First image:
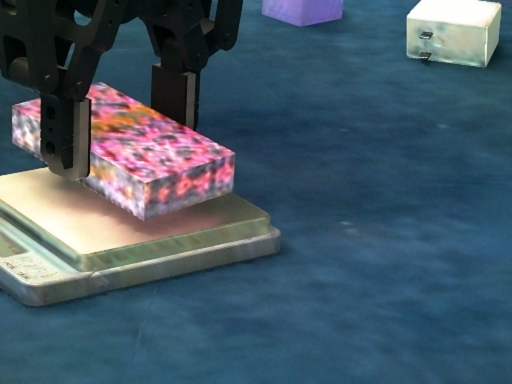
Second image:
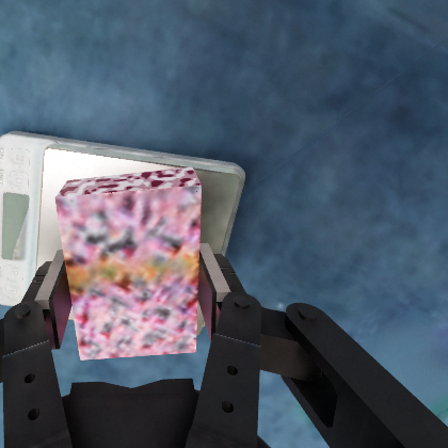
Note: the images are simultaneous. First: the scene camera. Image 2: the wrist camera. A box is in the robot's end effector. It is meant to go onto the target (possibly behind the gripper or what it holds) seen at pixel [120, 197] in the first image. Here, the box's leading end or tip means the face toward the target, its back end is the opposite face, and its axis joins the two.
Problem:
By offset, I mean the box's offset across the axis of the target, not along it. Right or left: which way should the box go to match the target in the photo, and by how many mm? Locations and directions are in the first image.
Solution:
Right, 0.8 mm

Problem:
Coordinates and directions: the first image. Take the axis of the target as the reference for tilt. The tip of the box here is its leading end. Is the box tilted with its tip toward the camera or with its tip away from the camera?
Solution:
It's tilted 4° with its tip away from the camera.

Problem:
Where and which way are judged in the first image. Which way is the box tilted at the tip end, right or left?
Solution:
Left

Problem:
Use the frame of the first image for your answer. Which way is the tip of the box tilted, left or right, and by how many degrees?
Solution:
Left, 5 degrees

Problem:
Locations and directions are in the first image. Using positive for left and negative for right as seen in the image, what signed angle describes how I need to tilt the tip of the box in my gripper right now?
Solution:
-5°

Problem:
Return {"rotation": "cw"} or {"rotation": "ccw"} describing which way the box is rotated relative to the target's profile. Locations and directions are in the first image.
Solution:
{"rotation": "ccw"}

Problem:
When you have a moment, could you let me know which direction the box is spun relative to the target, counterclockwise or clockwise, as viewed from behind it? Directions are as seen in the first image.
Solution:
Counterclockwise

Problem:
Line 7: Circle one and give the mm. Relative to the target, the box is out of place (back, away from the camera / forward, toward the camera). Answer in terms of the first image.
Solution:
Back, away from the camera, 4.6 mm

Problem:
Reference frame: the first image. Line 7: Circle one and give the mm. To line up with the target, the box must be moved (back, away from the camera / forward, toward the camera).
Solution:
Forward, toward the camera, 4.6 mm

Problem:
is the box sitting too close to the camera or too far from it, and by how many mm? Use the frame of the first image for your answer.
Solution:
too far from the camera, 4.6 mm
